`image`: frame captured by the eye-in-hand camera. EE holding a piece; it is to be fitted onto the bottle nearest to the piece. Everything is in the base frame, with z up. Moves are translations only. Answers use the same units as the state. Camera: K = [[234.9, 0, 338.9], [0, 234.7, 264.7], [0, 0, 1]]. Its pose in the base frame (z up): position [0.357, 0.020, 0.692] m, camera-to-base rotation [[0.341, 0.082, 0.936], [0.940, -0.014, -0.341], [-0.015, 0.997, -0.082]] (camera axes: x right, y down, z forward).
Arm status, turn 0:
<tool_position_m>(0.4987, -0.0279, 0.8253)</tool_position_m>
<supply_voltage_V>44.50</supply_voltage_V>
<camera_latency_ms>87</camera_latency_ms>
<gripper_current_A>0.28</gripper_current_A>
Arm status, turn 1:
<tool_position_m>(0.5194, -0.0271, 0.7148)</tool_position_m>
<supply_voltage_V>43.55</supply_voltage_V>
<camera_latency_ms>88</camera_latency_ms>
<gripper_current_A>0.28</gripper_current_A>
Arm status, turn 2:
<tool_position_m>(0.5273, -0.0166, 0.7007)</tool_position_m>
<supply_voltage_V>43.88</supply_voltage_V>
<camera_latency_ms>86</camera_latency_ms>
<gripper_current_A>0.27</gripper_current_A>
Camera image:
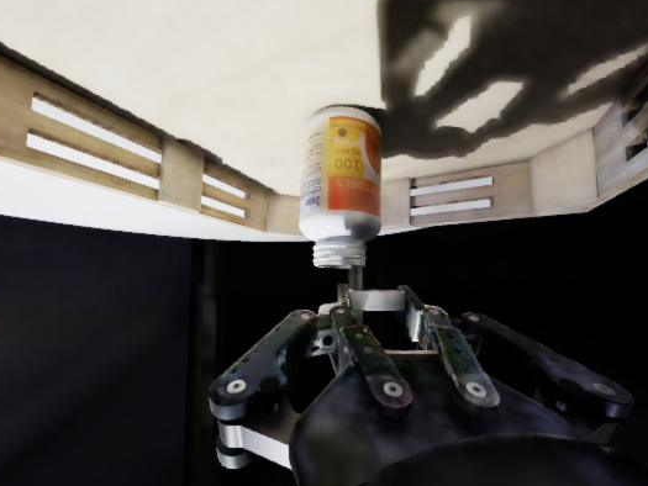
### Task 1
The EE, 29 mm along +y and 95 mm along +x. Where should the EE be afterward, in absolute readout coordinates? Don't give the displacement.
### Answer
(0.6223, 0.0124, 0.7007)
